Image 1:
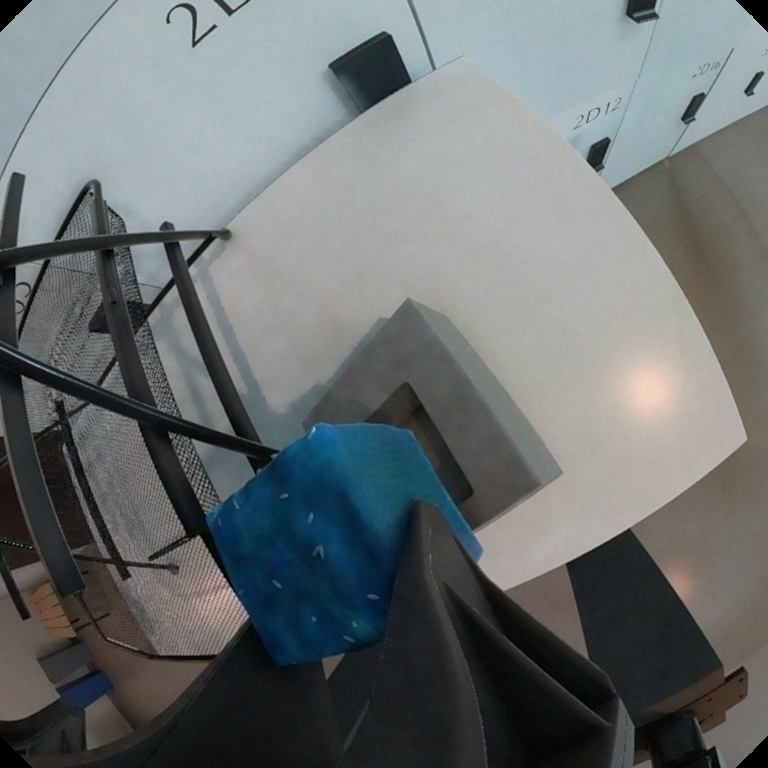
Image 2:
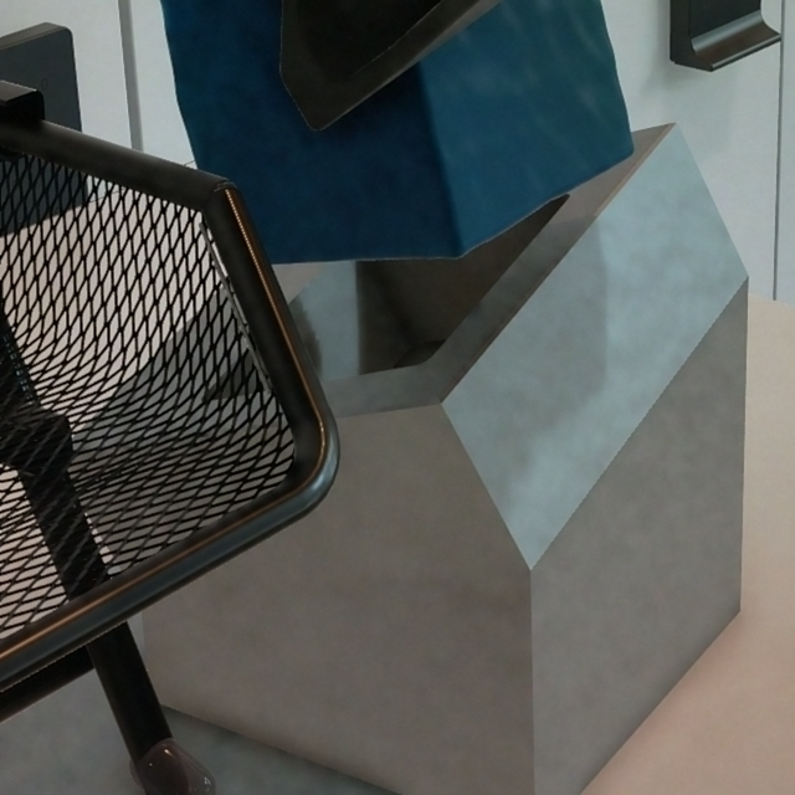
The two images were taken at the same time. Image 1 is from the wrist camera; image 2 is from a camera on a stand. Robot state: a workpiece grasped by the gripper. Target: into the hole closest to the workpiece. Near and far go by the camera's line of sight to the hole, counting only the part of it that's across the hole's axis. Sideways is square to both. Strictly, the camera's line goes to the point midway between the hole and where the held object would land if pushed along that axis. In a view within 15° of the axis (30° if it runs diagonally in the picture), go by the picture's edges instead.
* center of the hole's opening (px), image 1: x=392, y=472
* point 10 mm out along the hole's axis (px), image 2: x=362, y=254

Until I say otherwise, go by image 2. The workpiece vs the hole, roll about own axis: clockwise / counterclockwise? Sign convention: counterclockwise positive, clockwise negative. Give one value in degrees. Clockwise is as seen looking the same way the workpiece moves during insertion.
-3

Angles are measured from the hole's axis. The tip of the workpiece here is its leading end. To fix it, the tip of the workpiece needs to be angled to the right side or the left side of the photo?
It needs to be angled to the right side.

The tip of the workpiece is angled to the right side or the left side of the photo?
It is angled to the left side.
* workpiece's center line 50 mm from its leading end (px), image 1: x=309, y=557
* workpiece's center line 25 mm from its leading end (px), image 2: x=398, y=82
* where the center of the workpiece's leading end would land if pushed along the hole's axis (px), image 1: x=412, y=517
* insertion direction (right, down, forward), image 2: [0.44, 0.81, 0.38]
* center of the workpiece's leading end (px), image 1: x=386, y=524

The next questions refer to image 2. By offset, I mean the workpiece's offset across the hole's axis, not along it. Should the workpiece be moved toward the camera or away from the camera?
away from the camera

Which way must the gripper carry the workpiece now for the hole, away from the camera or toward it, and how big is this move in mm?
Away from the camera, 17 mm.
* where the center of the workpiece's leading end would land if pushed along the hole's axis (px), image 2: x=468, y=286
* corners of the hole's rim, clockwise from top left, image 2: x=353, y=235, x=576, y=190, x=422, y=368, x=193, y=403

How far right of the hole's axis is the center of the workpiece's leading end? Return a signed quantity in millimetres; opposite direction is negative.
15

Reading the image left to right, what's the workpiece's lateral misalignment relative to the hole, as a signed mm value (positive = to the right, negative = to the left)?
+15 mm

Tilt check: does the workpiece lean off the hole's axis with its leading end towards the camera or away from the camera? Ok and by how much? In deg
towards, 3 deg
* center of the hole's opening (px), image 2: x=385, y=296
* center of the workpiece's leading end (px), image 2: x=428, y=209
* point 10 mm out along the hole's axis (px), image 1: x=377, y=474

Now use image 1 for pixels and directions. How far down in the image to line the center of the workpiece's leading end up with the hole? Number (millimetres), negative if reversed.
-22
